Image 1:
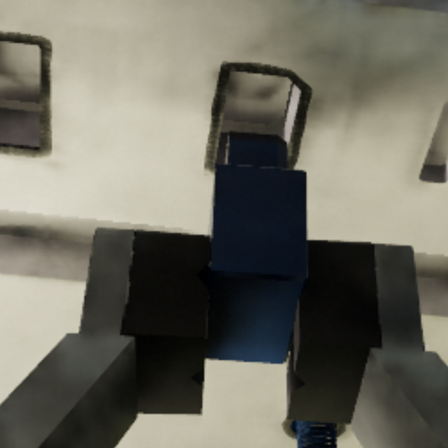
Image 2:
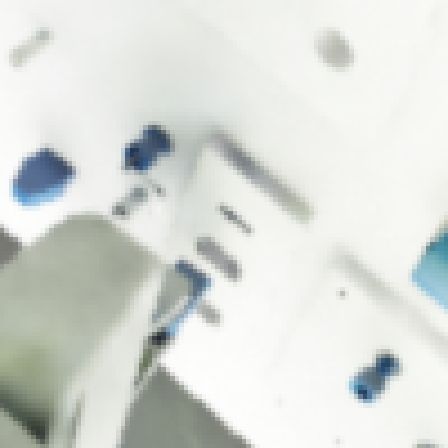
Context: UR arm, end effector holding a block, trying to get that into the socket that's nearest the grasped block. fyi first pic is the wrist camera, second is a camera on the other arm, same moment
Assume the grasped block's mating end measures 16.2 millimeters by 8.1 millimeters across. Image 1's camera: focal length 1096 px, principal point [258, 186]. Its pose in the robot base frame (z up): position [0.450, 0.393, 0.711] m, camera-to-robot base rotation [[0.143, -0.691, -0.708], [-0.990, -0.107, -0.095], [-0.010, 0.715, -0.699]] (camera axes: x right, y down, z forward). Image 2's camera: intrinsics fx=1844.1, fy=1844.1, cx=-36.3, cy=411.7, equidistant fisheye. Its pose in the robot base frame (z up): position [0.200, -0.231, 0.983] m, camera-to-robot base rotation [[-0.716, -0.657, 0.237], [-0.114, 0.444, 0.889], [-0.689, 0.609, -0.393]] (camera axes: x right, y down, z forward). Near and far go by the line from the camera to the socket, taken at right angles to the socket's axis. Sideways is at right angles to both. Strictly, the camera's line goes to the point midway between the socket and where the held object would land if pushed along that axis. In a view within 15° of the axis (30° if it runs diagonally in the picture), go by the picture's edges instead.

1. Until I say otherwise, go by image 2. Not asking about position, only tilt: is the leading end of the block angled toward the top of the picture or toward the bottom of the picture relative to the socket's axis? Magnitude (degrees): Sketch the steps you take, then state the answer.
Leading end at [195, 274]
10 mm back along its center line: [181, 290]
If it were straight, that would be at [179, 288]
The difference has a component of 2.5 px toward the bottom of the picture
At about 2.54 px/mm, that's 2.5 / 2.54 = 1.0 mm
Its back end leans asin(1.0 / 10) = 6° that way, so its leading end points toward the top of the picture
Answer: 6° up

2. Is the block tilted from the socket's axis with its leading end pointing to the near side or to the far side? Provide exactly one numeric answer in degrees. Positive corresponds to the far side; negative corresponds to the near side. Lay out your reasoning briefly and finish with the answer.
If it were straight, the block would be seen about 59° from end-on
It's seen about 57° from end-on
Its back end leans 59 - 57 = 2° to the near side, so its leading end points to the far side
Answer: 2

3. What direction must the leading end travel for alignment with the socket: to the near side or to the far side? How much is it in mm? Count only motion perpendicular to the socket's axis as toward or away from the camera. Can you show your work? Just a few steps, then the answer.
Image 2: leading end at [195, 274], socket at [219, 259]
Image 1: leading end at [253, 171], socket at [257, 125]
Let g be the gap along the axis, d the offset away from image 2's camera, and s the offset downward in image 2
s ≈ -2.3 mm
In image 2 it looks 11.2 mm out along the axis: 0.85 g + 0.53 d = 11.2
In image 1 it looks -0.5 mm across the axis (right is positive): -0.94 d - 0.35 s = -0.5
Solving: g = 12.3 mm, d = 1.4 mm
Answer: 1.4 mm to the near side

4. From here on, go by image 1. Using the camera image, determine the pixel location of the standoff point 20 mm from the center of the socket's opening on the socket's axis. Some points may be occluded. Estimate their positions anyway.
[255, 224]

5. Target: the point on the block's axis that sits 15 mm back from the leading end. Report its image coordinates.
[250, 259]

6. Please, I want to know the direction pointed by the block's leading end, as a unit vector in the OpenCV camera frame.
[0.02, -0.78, 0.62]

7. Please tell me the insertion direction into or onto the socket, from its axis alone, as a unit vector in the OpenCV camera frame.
[0.01, -0.71, 0.70]

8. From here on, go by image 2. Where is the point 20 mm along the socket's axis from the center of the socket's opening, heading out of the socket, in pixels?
[188, 288]

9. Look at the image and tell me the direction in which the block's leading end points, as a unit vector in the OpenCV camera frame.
[0.61, -0.67, 0.42]

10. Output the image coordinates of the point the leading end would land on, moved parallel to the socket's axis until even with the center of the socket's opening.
[214, 256]

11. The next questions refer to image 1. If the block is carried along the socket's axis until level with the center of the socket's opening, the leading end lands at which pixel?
[254, 112]
